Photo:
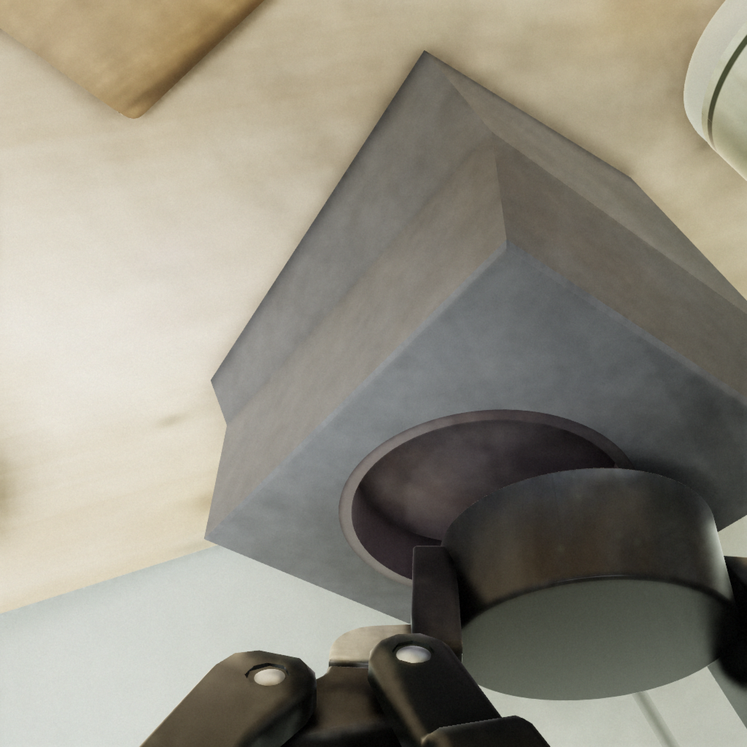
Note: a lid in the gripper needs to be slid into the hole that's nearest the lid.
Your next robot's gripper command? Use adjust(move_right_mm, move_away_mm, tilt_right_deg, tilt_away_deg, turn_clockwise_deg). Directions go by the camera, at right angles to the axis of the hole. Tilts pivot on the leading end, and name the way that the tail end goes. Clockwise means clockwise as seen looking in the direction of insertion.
adjust(-15.1, -4.0, -1, -5, 0)
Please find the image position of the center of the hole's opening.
[487, 514]
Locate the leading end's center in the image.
[573, 544]
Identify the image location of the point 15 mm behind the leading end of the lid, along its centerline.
[586, 620]
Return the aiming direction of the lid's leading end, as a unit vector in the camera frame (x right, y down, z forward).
[0.00, -0.75, 0.66]
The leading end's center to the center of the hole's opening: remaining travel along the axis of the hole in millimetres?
5.8 mm
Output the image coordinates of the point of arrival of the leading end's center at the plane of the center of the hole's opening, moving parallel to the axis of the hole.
[569, 519]
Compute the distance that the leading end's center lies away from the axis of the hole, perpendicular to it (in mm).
15.6
